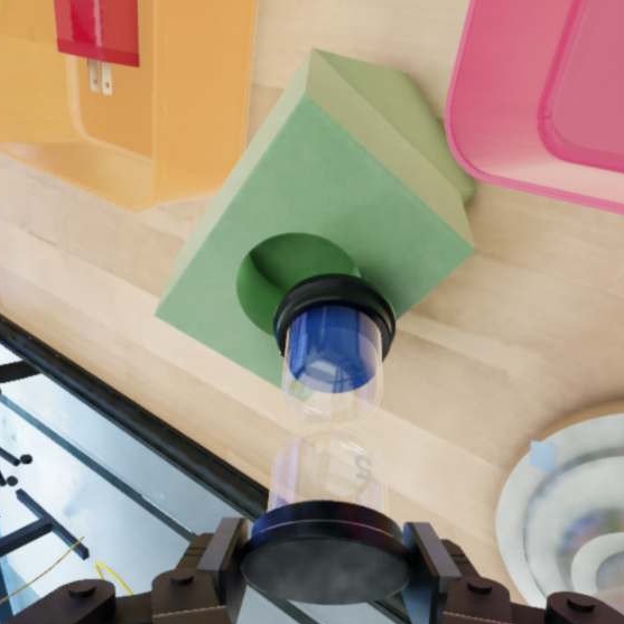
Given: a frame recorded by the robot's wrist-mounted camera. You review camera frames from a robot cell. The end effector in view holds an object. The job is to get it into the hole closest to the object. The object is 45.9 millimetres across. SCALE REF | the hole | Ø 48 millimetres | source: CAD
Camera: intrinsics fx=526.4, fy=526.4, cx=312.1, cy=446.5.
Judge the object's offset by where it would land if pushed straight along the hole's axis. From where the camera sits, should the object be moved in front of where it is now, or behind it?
in front
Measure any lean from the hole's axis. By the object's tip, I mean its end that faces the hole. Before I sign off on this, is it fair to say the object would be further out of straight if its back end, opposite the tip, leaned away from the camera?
Yes
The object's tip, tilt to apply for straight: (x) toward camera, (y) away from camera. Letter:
y
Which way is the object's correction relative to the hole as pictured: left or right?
Left
